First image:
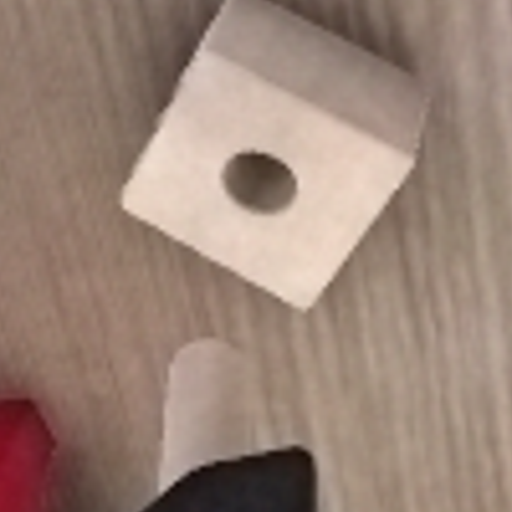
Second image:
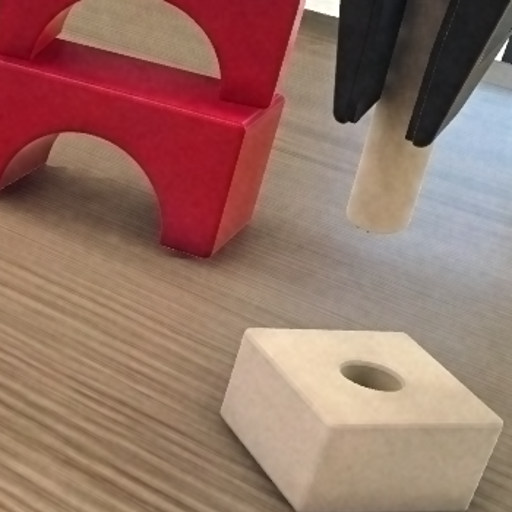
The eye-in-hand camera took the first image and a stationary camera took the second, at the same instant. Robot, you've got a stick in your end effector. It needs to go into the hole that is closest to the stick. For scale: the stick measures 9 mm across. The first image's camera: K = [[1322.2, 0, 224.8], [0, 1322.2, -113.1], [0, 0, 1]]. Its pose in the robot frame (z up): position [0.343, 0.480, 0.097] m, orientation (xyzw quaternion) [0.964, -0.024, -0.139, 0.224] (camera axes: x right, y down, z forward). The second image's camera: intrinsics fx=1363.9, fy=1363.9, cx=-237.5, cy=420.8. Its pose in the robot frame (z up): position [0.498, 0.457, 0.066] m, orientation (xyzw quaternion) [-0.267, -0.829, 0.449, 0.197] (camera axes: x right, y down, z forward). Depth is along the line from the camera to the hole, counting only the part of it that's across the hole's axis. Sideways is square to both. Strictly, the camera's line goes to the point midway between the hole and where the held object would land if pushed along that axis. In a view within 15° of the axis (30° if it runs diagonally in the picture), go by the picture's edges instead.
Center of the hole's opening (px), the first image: x=258, y=184
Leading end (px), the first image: x=209, y=370
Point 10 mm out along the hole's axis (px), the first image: x=238, y=238
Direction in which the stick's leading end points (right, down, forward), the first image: [0.02, -0.36, 0.93]
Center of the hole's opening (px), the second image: x=372, y=374
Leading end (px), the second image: x=377, y=218
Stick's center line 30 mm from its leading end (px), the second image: x=431, y=35
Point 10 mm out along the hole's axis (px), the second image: x=393, y=316
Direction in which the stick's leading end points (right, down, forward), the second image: [0.06, 0.72, 0.69]
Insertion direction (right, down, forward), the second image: [-0.09, 0.85, 0.52]
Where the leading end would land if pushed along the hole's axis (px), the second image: x=331, y=351
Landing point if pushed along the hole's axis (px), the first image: x=258, y=233
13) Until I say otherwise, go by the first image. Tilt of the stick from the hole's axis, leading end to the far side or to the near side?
Far side
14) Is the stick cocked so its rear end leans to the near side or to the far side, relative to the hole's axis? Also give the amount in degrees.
Near side, 9.2 degrees
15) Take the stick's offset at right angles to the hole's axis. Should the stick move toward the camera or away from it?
toward
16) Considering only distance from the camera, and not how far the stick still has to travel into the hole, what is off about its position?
It is too far from the camera
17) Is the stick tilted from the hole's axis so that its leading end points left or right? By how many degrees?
Left, 11.6 degrees
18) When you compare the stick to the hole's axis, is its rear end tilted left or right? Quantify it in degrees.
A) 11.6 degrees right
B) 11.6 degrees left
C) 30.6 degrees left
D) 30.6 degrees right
A
